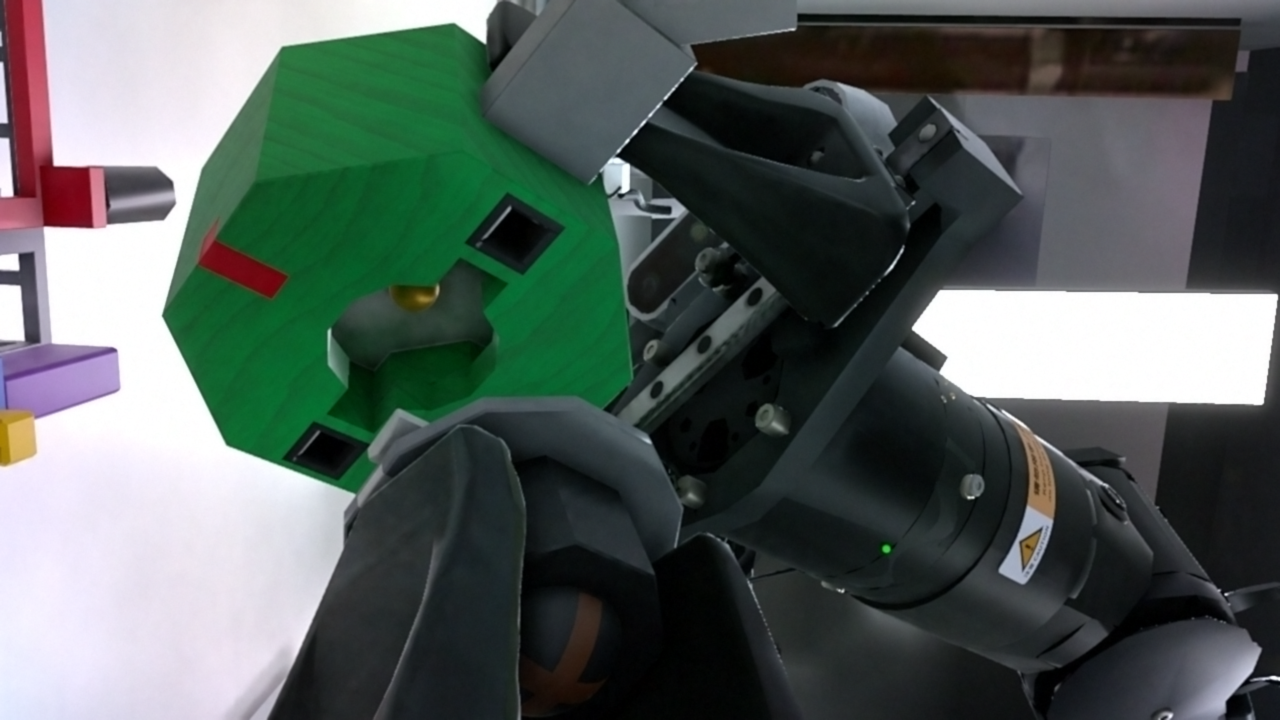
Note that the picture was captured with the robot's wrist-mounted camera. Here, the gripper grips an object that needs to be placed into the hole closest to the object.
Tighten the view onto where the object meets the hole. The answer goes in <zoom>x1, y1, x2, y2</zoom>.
<zoom>40, 20, 740, 720</zoom>
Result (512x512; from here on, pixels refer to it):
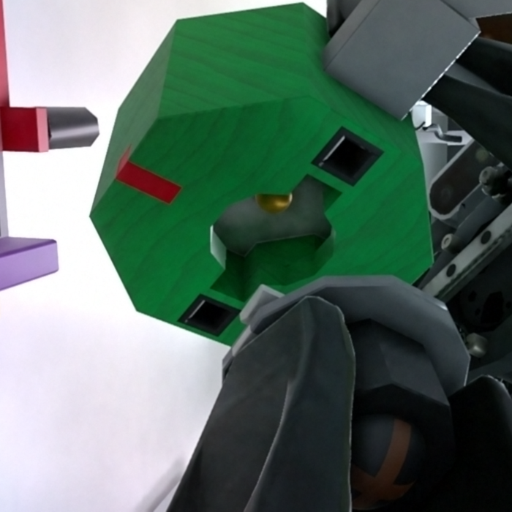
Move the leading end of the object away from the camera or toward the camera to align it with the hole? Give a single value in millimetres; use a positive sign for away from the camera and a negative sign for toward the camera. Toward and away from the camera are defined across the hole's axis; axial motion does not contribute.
3
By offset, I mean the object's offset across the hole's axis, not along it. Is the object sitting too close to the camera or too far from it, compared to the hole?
Too close
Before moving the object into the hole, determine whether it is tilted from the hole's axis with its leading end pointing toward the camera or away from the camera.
Away
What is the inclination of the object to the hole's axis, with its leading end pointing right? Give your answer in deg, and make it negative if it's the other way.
-6
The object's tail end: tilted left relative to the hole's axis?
No
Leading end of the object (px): (334,335)
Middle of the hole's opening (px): (274,241)
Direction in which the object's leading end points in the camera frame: [-0.27, -0.47, 0.84]
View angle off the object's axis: 36 deg
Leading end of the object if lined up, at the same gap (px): (274,351)
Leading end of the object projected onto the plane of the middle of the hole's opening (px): (326,227)
